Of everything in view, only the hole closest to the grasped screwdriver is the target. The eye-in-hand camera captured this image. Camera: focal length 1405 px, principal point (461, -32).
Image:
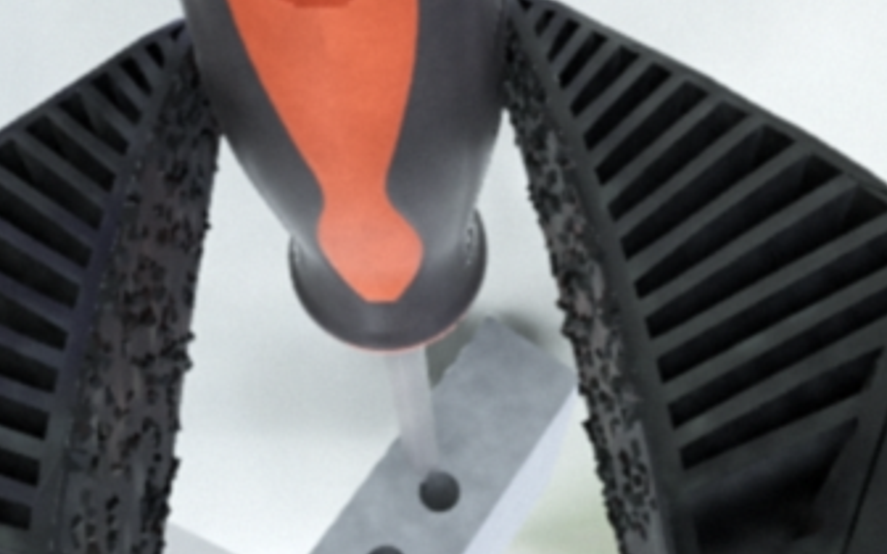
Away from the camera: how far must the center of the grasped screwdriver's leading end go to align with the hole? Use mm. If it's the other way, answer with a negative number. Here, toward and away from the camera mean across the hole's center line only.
0.6

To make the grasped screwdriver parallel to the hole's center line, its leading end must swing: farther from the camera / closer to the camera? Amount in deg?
Closer, 8°

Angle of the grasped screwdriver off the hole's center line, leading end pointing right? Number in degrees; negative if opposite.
5

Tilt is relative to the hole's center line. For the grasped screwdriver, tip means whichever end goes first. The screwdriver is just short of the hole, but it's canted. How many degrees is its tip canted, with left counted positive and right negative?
-5°

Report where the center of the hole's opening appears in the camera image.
(439, 491)

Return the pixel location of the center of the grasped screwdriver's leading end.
(424, 474)

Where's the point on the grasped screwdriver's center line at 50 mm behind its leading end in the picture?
(410, 382)

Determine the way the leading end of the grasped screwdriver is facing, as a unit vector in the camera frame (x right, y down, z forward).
[0.02, 0.57, 0.82]

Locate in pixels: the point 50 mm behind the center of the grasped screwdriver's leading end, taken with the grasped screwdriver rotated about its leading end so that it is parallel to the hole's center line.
(444, 340)

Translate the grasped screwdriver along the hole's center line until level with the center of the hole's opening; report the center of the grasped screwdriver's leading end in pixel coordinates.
(421, 492)
